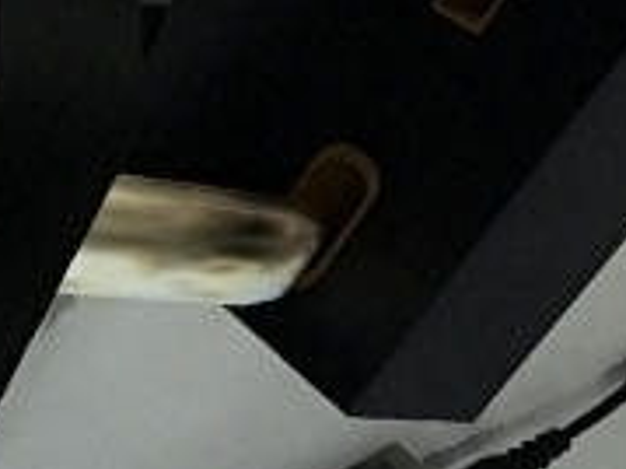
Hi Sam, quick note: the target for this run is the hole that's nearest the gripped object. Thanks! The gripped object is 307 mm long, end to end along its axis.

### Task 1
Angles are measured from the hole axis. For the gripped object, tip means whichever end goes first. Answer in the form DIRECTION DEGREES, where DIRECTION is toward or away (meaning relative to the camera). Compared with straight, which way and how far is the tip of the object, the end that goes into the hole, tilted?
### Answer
away 3

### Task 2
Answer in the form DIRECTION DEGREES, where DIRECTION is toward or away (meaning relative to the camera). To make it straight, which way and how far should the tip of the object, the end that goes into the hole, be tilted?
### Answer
toward 3

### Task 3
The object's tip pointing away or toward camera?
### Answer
away

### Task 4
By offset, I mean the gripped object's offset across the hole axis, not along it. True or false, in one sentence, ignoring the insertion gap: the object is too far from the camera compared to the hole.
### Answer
True, it is too far from the camera.

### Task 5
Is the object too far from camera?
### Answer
Yes

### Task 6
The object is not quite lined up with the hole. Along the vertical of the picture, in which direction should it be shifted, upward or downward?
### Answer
Upward

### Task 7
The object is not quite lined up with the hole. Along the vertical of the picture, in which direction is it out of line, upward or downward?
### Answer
Downward
